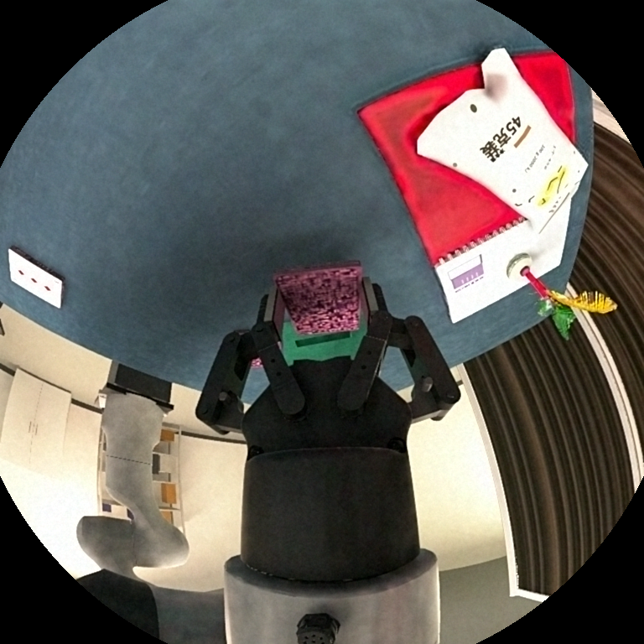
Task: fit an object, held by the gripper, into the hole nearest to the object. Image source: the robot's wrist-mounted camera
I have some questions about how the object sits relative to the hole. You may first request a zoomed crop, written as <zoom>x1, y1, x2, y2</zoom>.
<zoom>200, 240, 390, 430</zoom>
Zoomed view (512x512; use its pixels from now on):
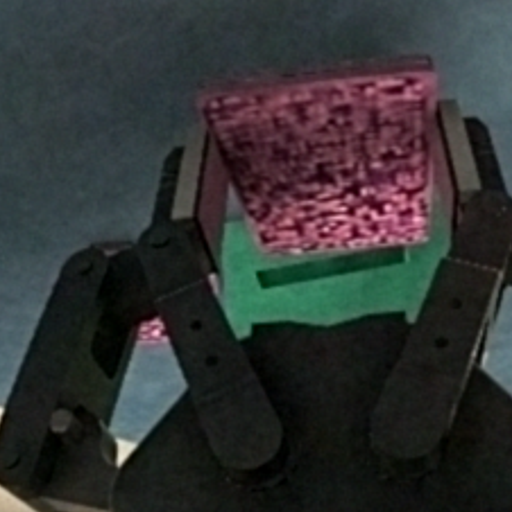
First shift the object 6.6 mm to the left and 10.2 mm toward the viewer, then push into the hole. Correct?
No. That move goes the wrong way. Tilt the object's back end 6 deg away from the viewer, pivoting on its leading end. Roll it 6 deg anticlockwise, as seen from its back end. Shift the object 6.6 mm to the left and 10.2 mm away from the viewer. Then guide it straight in.
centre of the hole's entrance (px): (331, 266)
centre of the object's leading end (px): (344, 241)
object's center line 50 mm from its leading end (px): (330, 164)
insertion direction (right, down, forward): [0.11, 0.57, 0.82]
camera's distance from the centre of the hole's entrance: 26.8 cm
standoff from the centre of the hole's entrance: 31.9 mm
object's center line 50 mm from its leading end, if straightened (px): (328, 150)
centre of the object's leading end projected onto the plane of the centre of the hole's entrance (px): (351, 285)
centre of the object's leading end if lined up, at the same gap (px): (321, 222)
